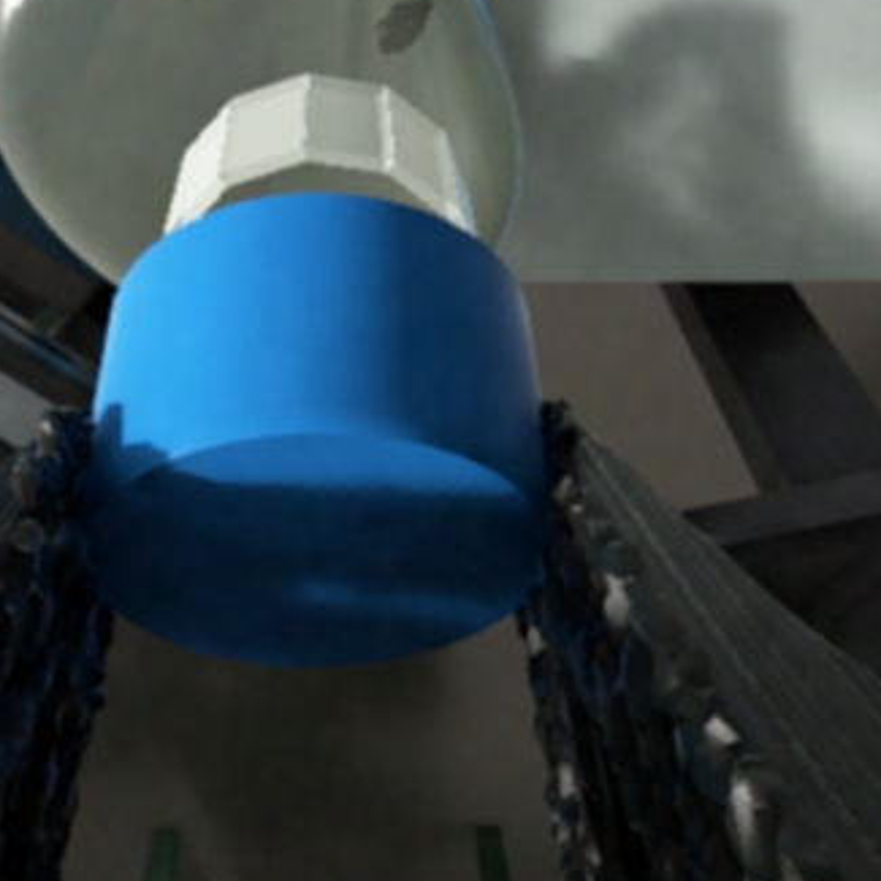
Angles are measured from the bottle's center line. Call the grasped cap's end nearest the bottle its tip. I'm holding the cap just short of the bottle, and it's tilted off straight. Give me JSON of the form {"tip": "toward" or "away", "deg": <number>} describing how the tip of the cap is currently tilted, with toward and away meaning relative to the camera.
{"tip": "toward", "deg": 17}

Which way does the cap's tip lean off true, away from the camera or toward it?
Toward

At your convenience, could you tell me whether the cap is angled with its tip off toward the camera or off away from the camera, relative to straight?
Toward
